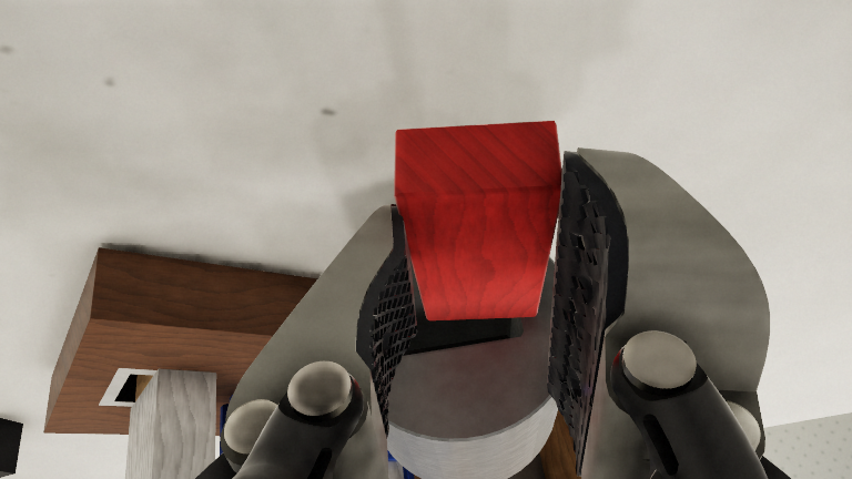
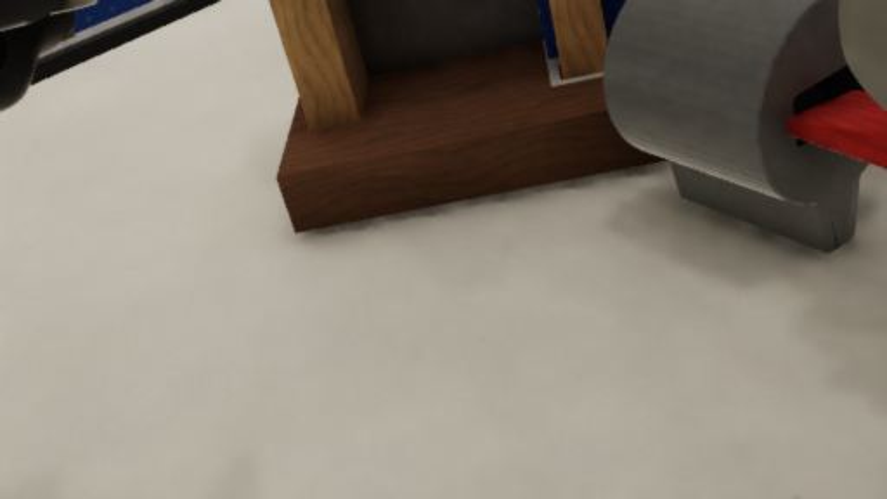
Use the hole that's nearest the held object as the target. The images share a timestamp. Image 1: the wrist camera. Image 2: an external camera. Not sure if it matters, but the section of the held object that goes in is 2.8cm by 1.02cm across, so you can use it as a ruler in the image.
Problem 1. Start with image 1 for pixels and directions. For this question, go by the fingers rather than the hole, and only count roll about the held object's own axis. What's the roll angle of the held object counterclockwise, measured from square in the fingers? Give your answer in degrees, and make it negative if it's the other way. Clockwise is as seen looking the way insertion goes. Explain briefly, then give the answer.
Across its leading end, its midline runs from (426, 312) to (536, 308)
Square in the fingers, that would run from (426, 311) to (536, 309)
So it's rolled about 2° counterclockwise
=> 2
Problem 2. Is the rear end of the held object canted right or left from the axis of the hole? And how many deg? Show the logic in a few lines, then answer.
Leading end at (481, 310)
50 mm back along its center line: (478, 210)
If it were straight, that would be at (477, 204)
The difference has a component of 0.4 px right
At about 5.23 px/mm, that's 0.4 / 5.23 = 0.1 mm
Its rear end leans asin(0.1 / 50) = 0° that way
=> 0°
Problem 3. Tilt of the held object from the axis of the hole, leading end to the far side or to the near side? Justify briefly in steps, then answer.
If it were straight, the held object would be seen about 24° from end-on
It's seen about 22° from end-on
Its rear end leans 24 - 22 = 2° to the near side, so its leading end points to the far side
=> far side
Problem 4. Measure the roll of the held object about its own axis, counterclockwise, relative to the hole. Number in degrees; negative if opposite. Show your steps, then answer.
Across its leading end, its midline runs from (426, 312) to (536, 308)
Matched to the hole, that would run from (427, 319) to (535, 301)
So it's rolled about 8° clockwise
=> -8
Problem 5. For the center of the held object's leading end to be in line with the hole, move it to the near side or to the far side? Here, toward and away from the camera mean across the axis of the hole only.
near side
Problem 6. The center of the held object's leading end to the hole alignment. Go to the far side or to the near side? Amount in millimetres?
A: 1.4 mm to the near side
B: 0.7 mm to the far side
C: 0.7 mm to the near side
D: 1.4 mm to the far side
A
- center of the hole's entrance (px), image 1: (454, 318)
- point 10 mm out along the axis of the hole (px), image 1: (452, 302)
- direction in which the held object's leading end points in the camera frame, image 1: [0.08, 0.47, 0.88]
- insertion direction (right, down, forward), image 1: [0.08, 0.50, 0.86]
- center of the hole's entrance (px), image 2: (835, 98)
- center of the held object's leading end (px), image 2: (819, 112)
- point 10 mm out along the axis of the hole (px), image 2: (865, 106)
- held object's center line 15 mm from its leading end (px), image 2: (866, 123)
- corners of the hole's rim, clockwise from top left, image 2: (792, 97), (872, 49), (874, 99), (796, 148)
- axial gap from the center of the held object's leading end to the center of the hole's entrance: 0.6 mm
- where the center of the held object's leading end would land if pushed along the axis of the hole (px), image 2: (818, 111)
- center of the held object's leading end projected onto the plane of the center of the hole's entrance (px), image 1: (481, 311)
